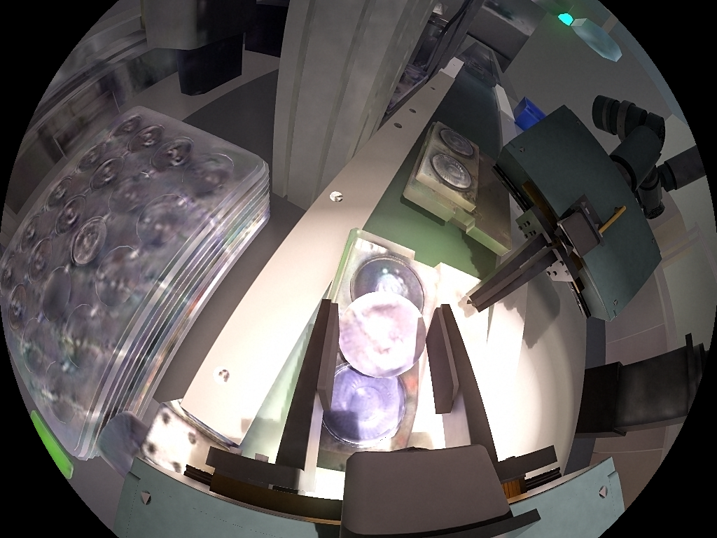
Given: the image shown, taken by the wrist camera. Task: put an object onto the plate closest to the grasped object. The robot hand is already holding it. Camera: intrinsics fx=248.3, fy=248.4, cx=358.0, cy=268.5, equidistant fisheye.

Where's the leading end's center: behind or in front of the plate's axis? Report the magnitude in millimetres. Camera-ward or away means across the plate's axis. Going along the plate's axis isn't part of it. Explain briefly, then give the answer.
Leading end at (382, 333), plate at (379, 347)
Gap along the axis ≈ 13.4 mm
Pushed straight on, it lands at (373, 337)
Its miss has a component of 2.1 px toward the viewer
Scale that way ≈ 1.69 px/mm
Offset = 2.1 / 1.69 = 1.2 mm
Final answer: in front, 1.2 mm

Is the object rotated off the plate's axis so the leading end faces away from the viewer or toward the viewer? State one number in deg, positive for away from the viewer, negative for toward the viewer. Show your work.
Leading end at (382, 333)
10 mm back along its center line: (384, 328)
If it were straight, that would be at (390, 329)
The difference has a component of 5.0 px toward the viewer
At about 1.96 px/mm, that's 5.0 / 1.96 = 2.6 mm
Its tail end leans asin(2.6 / 10) = 15° that way, so its leading end points away from the viewer
Final answer: +15

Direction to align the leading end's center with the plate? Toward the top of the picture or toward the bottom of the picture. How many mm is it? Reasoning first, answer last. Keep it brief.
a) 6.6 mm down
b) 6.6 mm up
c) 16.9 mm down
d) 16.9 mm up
Leading end at (382, 333), plate at (379, 347)
Gap along the axis ≈ 13.4 mm
Pushed straight on, it lands at (373, 337)
Its miss has a component of 11.9 px toward the top of the picture
Scale that way ≈ 1.79 px/mm
Offset = 11.9 / 1.79 = 6.6 mm
Final answer: a

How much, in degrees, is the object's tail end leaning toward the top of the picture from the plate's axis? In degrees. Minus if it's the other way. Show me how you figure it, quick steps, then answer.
Leading end at (382, 333)
10 mm back along its center line: (384, 328)
If it were straight, that would be at (390, 329)
The difference has a component of 2.8 px toward the top of the picture
At about 2.13 px/mm, that's 2.8 / 2.13 = 1.3 mm
Its tail end leans asin(1.3 / 10) = 7° that way, so its leading end points toward the bottom of the picture
Final answer: +7
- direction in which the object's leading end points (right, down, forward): [0.01, 0.44, 0.90]
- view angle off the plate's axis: 22 degrees
